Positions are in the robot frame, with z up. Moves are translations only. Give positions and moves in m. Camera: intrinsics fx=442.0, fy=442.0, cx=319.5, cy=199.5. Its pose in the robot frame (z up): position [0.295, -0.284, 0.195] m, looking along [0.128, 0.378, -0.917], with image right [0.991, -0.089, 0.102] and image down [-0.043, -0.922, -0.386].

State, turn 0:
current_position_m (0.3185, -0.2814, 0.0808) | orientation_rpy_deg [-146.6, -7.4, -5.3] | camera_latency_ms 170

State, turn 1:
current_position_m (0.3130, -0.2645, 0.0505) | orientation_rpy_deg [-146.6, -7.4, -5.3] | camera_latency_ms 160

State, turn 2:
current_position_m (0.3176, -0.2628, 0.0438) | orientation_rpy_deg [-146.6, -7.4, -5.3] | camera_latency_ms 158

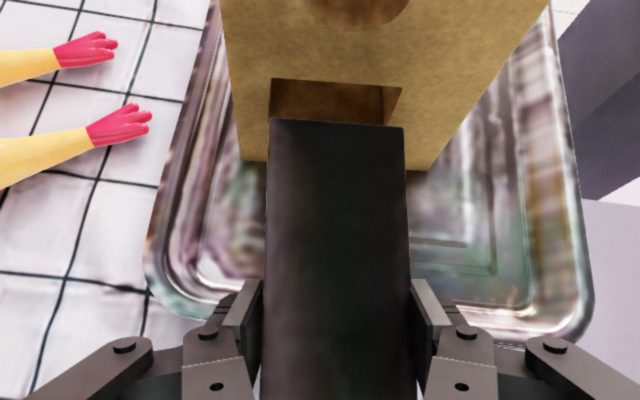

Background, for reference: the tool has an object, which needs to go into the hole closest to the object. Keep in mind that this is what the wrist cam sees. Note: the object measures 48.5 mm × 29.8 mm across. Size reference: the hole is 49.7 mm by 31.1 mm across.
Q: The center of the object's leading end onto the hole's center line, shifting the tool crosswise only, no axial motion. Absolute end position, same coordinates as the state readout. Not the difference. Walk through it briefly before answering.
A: Now at (0.3176, -0.2628, 0.0438)
Move by (-0.0005, 0.0001, 0.0017)
x: 0.3176 - 0.0005 = 0.3171
y: -0.2628 + 0.0001 = -0.2627
z: 0.0438 + 0.0017 = 0.0455
=> (0.3171, -0.2627, 0.0455)
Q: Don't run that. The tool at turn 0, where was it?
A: (0.3185, -0.2814, 0.0808)
